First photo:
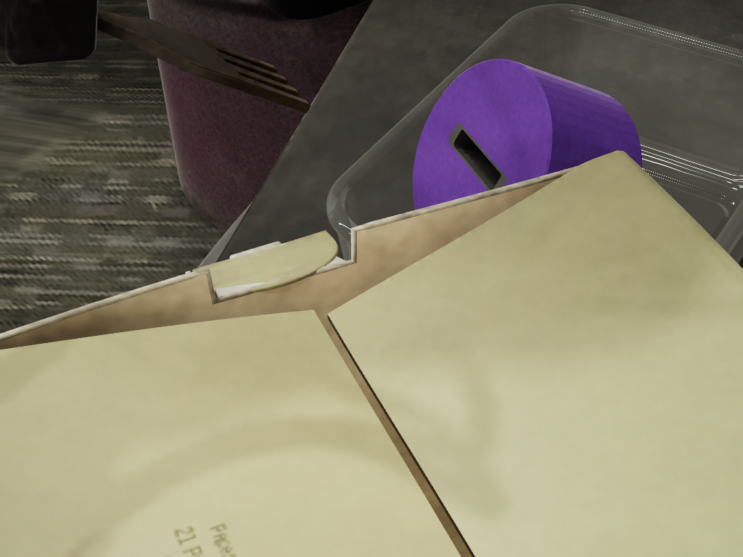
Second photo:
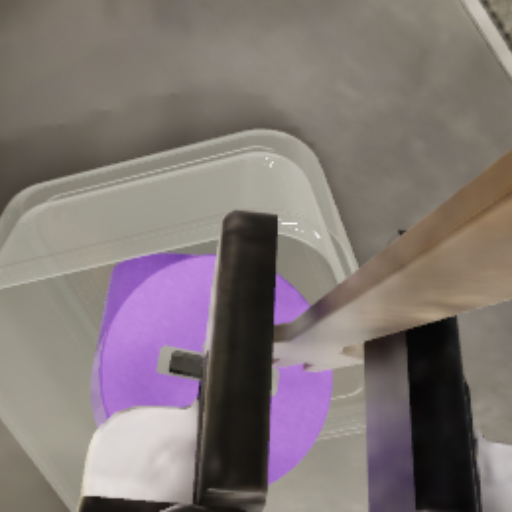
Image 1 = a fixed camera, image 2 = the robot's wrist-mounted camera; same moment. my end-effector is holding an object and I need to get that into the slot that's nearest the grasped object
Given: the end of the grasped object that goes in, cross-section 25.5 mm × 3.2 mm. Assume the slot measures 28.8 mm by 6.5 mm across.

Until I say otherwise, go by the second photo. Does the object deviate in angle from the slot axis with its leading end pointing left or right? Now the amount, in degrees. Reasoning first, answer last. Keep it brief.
Leading end at (259, 357)
50 mm back along its center line: (300, 339)
If it were straight, that would be at (326, 318)
The difference has a component of 26.1 px left
At about 5.98 px/mm, that's 26.1 / 5.98 = 4.4 mm
Its back end leans asin(4.4 / 50) = 5° that way, so its leading end points right
So: 5° right

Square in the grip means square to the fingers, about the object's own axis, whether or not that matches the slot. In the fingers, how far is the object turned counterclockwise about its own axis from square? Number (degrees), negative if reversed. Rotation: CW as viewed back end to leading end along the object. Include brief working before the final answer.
Across its leading end, its midline runs from (258, 365) to (260, 350)
Square in the fingers, that would run from (259, 365) to (260, 350)
So it's rolled about 1° clockwise
So: -1

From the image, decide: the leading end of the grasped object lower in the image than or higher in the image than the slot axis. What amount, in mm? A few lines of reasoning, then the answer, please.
Leading end at (259, 357), slot at (218, 370)
Gap along the axis ≈ 80.2 mm
Pushed straight in, it lands at (198, 393)
Its miss has a component of 23.3 px toward the bottom of the picture
Scale that way ≈ 3.57 px/mm
Offset = 23.3 / 3.57 = 6.5 mm
So: 6.5 mm lower

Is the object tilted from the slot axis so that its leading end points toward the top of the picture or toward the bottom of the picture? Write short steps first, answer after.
Leading end at (259, 357)
50 mm back along its center line: (300, 339)
If it were straight, that would be at (326, 318)
The difference has a component of 21.4 px toward the bottom of the picture
At about 6.23 px/mm, that's 21.4 / 6.23 = 3.4 mm
Its back end leans asin(3.4 / 50) = 4° that way, so its leading end points toward the top of the picture
So: Up
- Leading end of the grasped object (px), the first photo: (290, 89)
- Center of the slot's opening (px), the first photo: (476, 159)
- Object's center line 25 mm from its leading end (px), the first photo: (219, 64)
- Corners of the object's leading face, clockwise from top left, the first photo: (274, 65), (311, 105), (306, 114), (269, 74)
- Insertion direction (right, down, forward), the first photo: [0.80, 0.15, 0.59]
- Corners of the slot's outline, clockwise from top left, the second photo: (172, 349), (268, 368), (264, 391), (168, 372)
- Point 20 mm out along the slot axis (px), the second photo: (231, 361)
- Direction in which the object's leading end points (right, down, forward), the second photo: [-0.10, 0.28, 0.96]
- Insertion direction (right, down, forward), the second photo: [-0.19, 0.34, 0.92]
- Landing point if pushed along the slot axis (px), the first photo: (494, 148)
